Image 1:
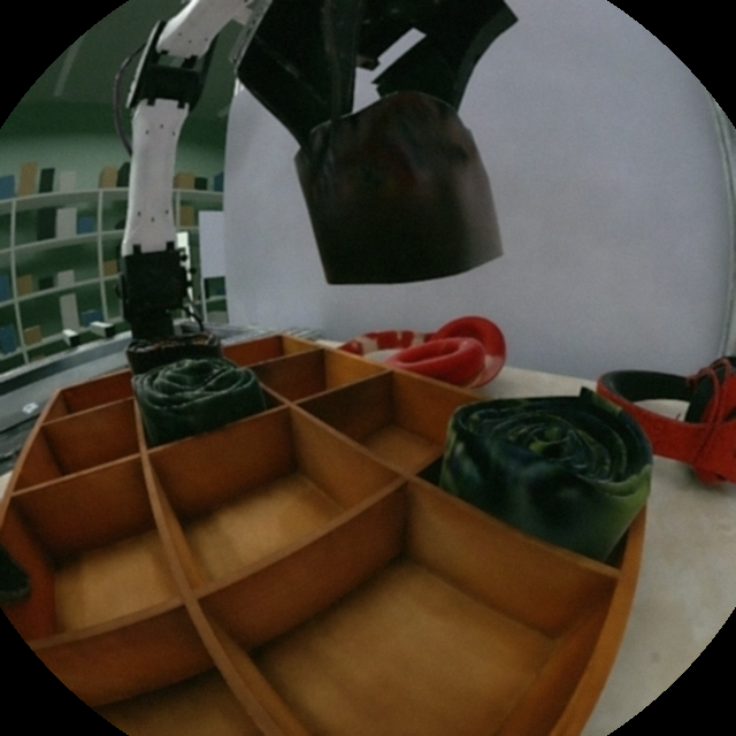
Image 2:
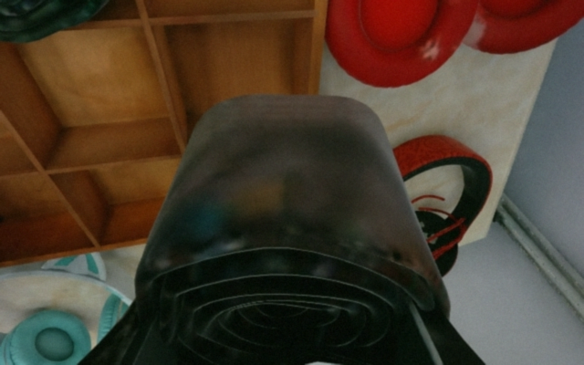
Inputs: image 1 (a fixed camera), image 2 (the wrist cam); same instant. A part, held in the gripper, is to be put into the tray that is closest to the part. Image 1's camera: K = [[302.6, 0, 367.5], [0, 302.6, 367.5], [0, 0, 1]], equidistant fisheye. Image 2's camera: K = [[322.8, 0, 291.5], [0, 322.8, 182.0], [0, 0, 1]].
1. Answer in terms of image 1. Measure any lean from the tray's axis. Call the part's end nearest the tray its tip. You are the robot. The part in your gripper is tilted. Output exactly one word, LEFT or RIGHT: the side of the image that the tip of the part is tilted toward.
RIGHT

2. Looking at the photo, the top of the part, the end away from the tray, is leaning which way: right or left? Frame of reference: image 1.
left

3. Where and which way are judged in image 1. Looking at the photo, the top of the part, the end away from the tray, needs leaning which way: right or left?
right

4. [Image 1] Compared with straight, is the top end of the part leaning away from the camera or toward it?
Toward

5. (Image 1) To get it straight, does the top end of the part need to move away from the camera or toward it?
Away

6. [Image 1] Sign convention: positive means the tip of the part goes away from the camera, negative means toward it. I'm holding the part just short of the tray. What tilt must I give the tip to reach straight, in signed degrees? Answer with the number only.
-9

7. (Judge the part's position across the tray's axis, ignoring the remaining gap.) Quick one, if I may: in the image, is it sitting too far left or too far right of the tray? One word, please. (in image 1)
right

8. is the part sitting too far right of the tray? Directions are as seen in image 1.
yes

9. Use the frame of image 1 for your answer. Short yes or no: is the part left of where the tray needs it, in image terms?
No

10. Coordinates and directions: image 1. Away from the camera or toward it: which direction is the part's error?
Away from the camera.
